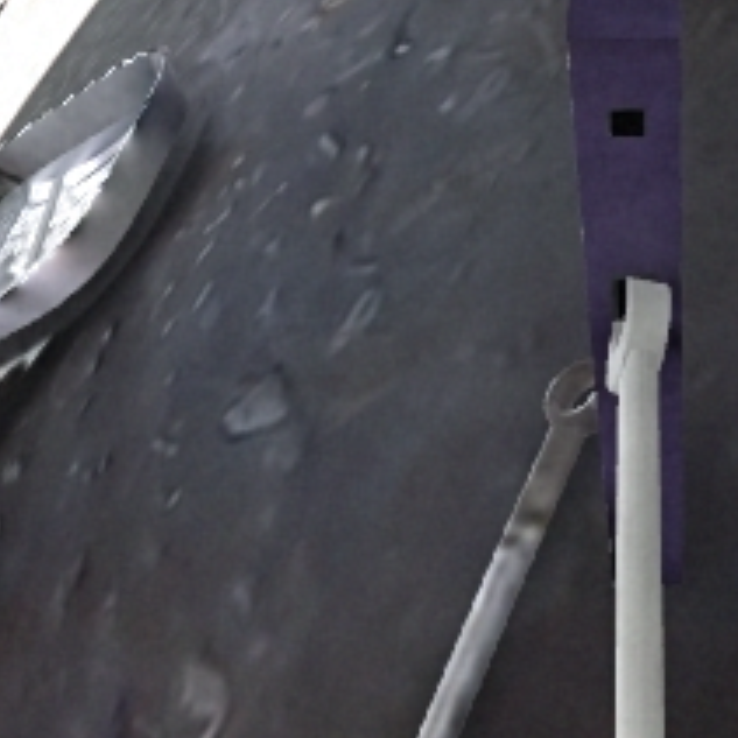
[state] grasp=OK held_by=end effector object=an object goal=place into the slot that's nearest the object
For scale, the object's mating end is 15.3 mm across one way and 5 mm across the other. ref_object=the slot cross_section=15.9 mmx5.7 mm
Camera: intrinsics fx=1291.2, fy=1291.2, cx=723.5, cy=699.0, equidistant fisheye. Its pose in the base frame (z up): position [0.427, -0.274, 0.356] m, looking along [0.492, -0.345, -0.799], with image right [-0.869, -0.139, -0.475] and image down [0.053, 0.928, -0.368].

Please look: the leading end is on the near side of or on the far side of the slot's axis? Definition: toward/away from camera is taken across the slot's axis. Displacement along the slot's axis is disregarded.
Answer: Near side
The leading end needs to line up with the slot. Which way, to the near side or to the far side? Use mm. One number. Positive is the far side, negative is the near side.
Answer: 4.5
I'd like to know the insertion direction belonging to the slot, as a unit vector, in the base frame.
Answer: [0.21, -0.98, 0.00]
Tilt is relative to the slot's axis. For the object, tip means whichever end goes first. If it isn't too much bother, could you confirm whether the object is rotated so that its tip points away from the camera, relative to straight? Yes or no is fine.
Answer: Yes
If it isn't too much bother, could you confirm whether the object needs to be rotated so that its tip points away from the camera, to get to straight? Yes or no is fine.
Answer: No
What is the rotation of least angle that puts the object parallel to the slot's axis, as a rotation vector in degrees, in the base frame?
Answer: [-7, -1, -4]
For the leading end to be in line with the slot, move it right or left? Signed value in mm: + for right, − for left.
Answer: -0.4
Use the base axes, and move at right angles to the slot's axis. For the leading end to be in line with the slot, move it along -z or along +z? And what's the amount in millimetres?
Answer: -z, 3.7 mm
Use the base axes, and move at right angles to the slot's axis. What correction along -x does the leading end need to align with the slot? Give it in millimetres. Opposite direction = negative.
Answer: -2.6
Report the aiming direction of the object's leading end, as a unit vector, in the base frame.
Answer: [0.27, -0.95, -0.12]
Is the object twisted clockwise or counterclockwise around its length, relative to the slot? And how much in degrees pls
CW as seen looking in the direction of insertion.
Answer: Clockwise, 16°
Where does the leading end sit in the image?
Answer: (638, 302)
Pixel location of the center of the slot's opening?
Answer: (635, 319)
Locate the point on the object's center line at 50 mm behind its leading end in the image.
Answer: (638, 588)
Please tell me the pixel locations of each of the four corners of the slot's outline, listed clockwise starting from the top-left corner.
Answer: (612, 279), (655, 278), (657, 356), (617, 357)
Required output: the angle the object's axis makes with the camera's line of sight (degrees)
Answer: 38°
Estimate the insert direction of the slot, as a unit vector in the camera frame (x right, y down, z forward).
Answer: [-0.05, -0.90, 0.44]
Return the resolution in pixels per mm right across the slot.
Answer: 7.3
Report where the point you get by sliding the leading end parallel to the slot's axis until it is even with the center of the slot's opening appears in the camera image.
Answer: (638, 296)
